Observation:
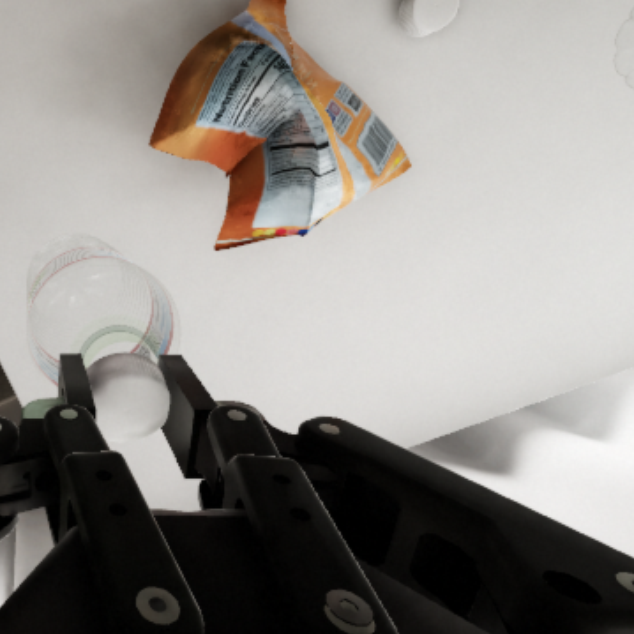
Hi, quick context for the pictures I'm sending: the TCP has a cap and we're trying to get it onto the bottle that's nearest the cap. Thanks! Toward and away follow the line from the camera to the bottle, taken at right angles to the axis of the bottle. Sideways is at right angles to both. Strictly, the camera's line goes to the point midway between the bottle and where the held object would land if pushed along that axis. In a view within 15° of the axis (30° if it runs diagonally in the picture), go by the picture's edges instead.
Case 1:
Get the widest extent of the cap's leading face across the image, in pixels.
87 px
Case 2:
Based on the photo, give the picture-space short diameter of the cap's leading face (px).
68 px
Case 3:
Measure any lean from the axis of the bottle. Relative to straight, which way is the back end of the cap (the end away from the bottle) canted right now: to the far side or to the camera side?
Far side
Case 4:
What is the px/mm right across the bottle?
3.0
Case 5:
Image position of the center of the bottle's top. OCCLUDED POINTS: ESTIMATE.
x=118, y=365
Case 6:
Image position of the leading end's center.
x=120, y=388
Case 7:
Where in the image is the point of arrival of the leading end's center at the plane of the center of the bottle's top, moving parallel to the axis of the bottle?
x=113, y=372
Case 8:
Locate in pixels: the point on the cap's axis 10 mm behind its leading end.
x=126, y=408
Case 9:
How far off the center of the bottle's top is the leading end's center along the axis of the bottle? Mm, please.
14.0 mm
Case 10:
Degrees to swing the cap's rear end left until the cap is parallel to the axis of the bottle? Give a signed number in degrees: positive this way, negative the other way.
-5.8
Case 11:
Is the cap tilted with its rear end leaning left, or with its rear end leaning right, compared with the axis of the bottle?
left
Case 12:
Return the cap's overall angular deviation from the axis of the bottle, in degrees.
14.7°
